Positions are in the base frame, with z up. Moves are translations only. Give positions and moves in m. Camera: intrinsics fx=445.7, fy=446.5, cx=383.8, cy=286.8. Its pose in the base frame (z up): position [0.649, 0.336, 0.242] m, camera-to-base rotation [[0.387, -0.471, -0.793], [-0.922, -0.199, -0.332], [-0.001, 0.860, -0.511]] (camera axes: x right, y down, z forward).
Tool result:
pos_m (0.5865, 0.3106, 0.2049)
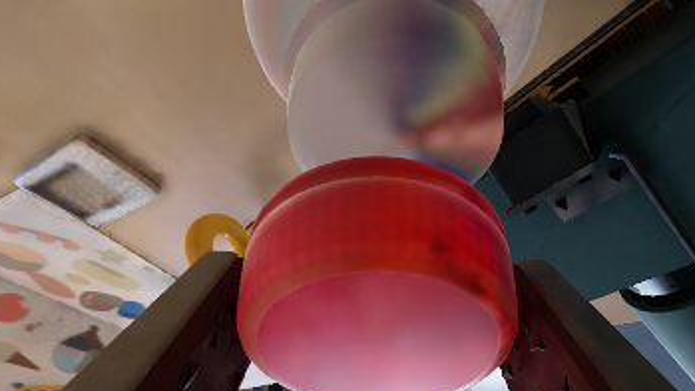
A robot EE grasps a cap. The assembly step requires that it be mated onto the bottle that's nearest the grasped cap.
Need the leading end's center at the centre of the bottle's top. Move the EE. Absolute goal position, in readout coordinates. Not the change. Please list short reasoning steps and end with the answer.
Now at (0.5865, 0.3106, 0.2049)
Move by (0.0097, 0.0011, -0.0178)
x: 0.5865 + 0.0097 = 0.5962
y: 0.3106 + 0.0011 = 0.3117
z: 0.2049 - 0.0178 = 0.1871
So: (0.5962, 0.3117, 0.1871)
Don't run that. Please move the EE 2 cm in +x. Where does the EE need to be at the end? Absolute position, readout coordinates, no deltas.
(0.6065, 0.3106, 0.2049)
